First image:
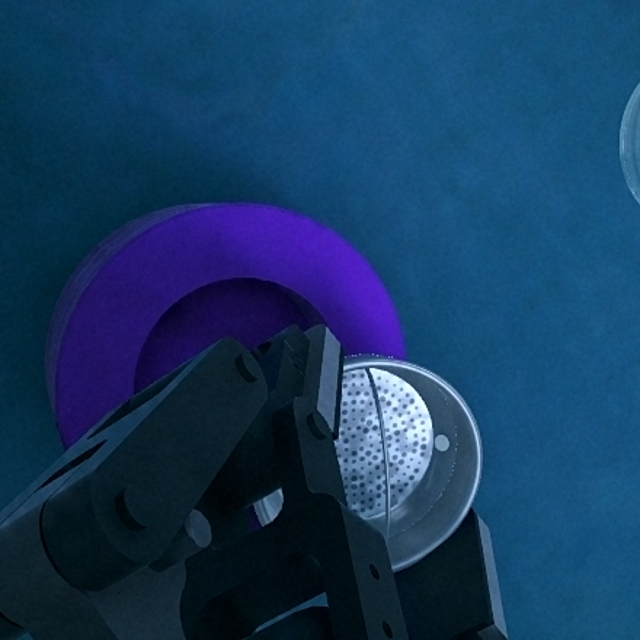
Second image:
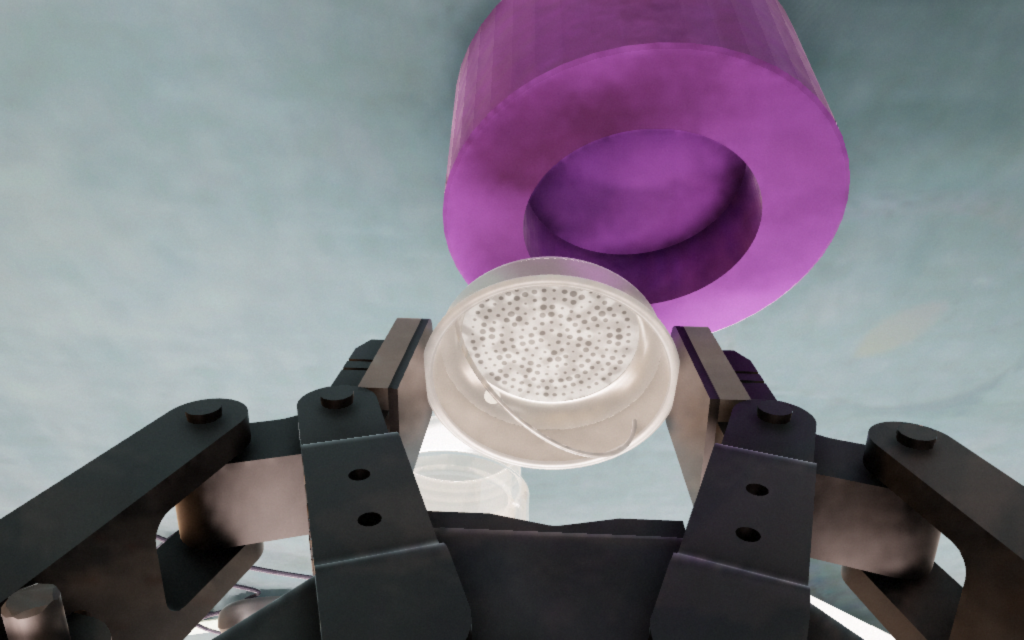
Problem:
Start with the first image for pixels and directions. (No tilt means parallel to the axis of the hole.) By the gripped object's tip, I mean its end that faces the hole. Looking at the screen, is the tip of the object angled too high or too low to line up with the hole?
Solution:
Too high

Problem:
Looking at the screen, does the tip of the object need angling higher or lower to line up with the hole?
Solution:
Lower

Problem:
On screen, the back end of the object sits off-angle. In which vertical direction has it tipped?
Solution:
Down

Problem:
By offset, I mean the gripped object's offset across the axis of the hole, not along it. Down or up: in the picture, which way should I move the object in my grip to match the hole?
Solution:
up

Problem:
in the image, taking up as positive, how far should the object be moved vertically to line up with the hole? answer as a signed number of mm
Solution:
+10.5 mm

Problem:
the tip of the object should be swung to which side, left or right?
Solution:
left

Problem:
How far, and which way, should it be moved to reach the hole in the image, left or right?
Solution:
20.1 mm left

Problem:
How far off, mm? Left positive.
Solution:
-20.1 mm
